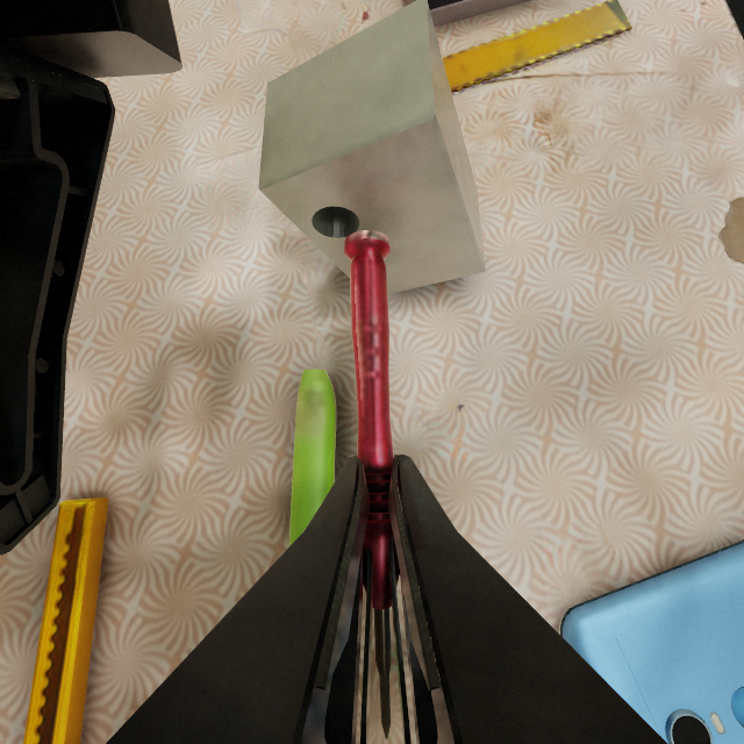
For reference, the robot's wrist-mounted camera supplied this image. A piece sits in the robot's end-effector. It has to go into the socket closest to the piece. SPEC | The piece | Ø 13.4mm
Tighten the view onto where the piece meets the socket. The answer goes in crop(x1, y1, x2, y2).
crop(250, 120, 490, 360)
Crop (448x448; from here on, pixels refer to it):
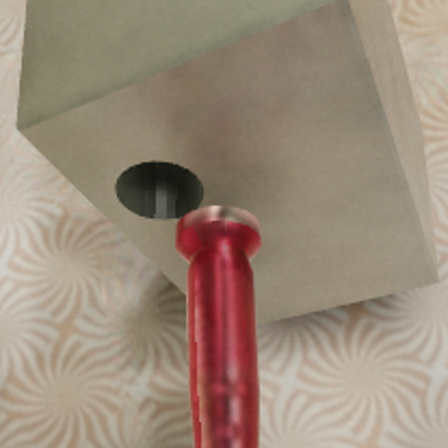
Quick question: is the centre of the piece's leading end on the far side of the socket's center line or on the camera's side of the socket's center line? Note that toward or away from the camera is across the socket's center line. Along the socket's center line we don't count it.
Camera's side
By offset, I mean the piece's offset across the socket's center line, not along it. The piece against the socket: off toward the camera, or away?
toward the camera
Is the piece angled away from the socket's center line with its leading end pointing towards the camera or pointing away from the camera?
Towards
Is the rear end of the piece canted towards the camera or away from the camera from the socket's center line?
Away
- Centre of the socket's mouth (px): (159, 192)
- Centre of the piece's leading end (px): (217, 225)
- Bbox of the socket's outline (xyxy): [115, 161, 204, 219]
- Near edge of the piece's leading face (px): (219, 199)
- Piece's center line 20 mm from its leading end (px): (222, 343)
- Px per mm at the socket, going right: 6.1
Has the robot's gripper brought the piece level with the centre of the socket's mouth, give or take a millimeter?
No
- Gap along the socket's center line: 8.1 mm
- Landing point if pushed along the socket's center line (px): (217, 181)
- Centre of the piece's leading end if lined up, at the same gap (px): (159, 235)
